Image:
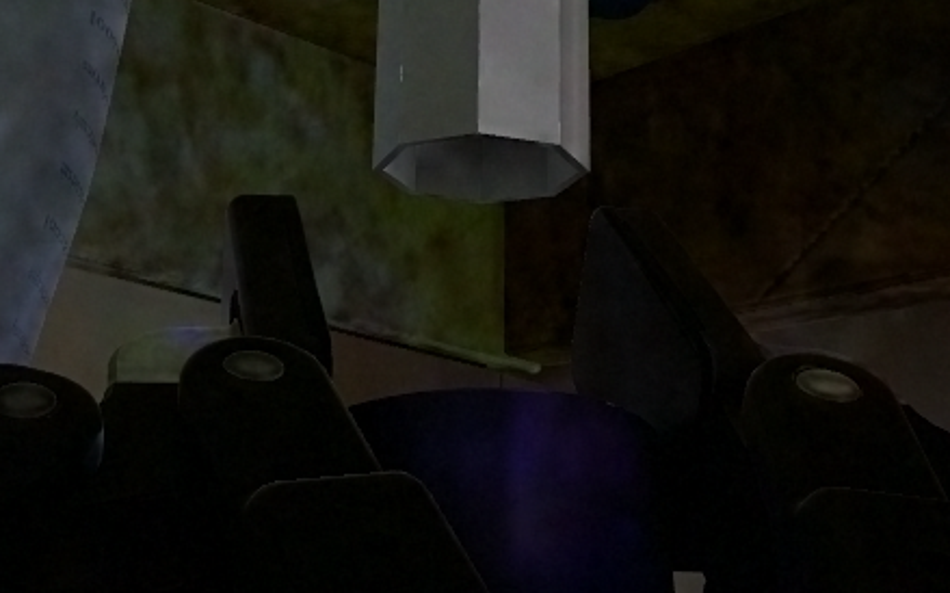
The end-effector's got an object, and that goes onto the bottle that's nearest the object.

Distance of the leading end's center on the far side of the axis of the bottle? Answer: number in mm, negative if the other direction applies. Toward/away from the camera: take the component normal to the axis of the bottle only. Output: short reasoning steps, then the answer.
Leading end at (470, 447), bottle at (480, 170)
Gap along the axis ≈ 32.9 mm
Pushed straight on, it lands at (475, 131)
Its miss has a component of 39.0 px toward the camera
Scale that way ≈ 3.18 px/mm
Offset = 39.0 / 3.18 = 12.3 mm
Final answer: -12.3
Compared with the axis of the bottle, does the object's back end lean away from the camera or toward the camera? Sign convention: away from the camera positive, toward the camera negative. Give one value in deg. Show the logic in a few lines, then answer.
If it were straight, the object would be seen about 81° from end-on
It's seen about 72° from end-on
Its back end leans 81 - 72 = 9° toward the camera, so its leading end points away from the camera
Final answer: -9
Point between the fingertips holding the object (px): (433, 275)
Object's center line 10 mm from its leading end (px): (477, 550)
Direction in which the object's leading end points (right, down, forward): [0.02, -0.88, 0.47]
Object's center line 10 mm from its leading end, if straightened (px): (469, 552)
